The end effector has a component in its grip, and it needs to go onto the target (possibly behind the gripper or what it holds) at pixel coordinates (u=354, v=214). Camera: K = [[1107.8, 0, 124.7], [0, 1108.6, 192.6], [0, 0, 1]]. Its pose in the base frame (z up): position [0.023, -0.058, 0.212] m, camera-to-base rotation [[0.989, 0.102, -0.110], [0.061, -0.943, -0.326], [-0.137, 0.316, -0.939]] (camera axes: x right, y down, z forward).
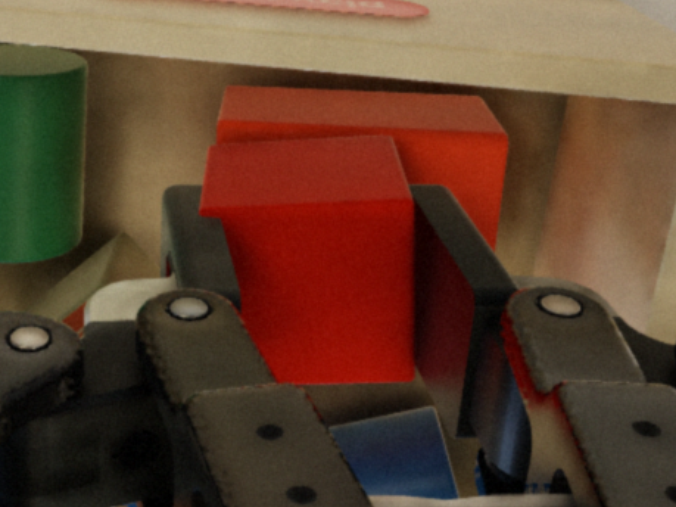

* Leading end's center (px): [302, 220]
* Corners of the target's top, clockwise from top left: [215, 123], [511, 136], [489, 304], [209, 286]
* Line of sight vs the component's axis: 23°
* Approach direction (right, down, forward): [0.14, -0.32, 0.94]
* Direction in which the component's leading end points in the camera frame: [0.12, -0.37, 0.92]
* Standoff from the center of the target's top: 1.6 mm
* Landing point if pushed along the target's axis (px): [302, 217]
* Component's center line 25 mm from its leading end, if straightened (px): [304, 278]

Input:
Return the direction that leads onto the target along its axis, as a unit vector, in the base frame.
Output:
[0.00, 0.00, -1.00]

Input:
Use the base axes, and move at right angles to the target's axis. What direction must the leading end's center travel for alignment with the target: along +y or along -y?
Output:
+y

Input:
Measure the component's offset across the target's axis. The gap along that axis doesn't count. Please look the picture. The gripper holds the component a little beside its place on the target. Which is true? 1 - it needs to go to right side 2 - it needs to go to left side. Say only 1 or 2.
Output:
1

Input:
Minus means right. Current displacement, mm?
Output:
8.6 mm

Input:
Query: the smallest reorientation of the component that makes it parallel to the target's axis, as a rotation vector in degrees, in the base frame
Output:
[-3, -1, 0]

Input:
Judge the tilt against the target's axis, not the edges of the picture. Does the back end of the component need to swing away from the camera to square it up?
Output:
No

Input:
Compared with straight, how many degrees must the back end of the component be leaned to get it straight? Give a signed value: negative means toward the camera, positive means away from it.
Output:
-3°

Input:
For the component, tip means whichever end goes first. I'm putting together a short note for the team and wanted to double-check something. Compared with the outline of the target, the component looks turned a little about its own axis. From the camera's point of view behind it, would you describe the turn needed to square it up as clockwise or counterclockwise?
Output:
Clockwise

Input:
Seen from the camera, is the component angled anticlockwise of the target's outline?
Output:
Yes

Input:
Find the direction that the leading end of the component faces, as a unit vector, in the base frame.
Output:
[-0.02, 0.05, -1.00]

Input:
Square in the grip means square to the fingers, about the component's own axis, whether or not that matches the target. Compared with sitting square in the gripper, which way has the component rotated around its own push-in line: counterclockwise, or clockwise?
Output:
It has rotated counterclockwise, by 6 degrees.

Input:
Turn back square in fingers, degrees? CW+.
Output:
+6°
